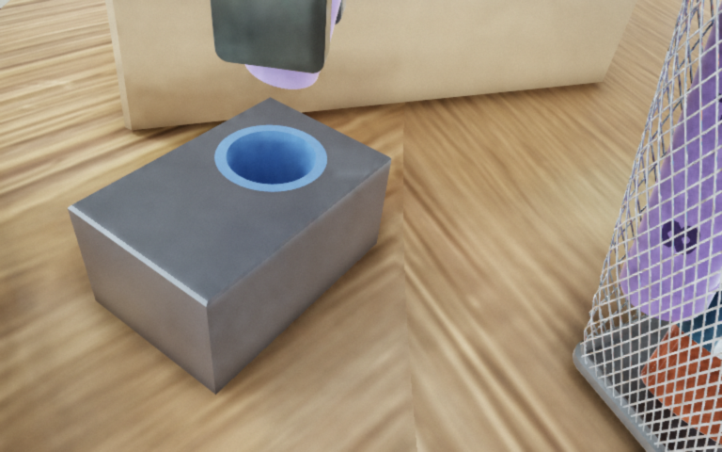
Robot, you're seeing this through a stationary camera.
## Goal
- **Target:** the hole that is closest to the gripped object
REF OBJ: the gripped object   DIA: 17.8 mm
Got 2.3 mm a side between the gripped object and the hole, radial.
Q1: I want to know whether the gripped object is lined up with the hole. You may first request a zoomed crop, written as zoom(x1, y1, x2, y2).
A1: zoom(180, 0, 390, 210)
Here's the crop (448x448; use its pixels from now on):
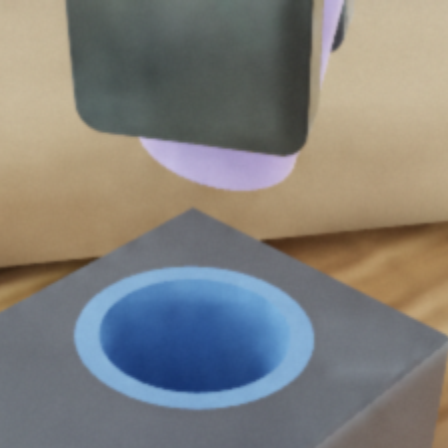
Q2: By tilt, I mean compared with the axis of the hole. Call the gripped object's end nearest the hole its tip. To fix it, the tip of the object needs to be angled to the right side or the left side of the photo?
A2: It needs to be angled to the right side.
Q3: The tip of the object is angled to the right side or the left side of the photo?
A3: It is angled to the left side.
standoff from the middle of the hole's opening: 24.4 mm
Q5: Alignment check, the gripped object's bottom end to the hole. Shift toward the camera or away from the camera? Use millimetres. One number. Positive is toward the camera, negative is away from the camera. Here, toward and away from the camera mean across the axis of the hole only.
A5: -0.4
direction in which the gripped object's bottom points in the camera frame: [-0.29, 0.68, 0.68]
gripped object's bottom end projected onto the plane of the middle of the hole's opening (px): (213, 335)
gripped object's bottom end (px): (216, 144)
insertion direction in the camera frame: [-0.11, 0.73, 0.67]
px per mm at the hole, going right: 8.6
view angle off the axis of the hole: 54°
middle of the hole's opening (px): (196, 333)
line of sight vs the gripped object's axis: 59°
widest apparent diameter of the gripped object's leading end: 164 px
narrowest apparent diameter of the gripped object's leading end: 84 px
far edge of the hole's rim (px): (197, 279)
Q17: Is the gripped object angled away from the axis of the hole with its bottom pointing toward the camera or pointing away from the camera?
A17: away
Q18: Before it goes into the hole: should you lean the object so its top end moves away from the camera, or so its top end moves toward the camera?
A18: away
